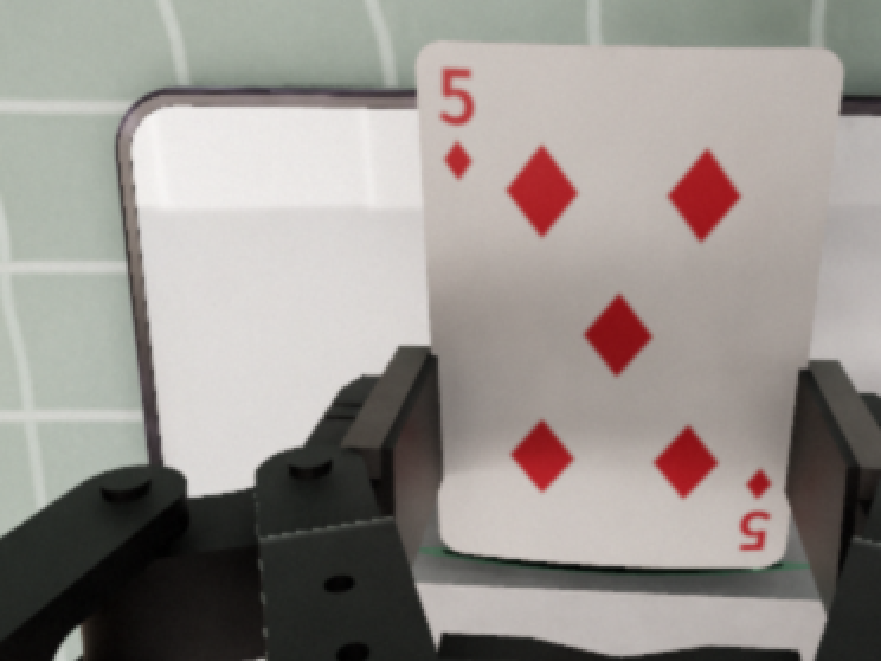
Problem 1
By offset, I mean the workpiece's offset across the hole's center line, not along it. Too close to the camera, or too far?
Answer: Too close.
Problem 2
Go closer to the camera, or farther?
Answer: Farther.
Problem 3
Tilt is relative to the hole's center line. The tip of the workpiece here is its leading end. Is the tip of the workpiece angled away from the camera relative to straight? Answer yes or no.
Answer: yes
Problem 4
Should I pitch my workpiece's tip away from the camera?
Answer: No.
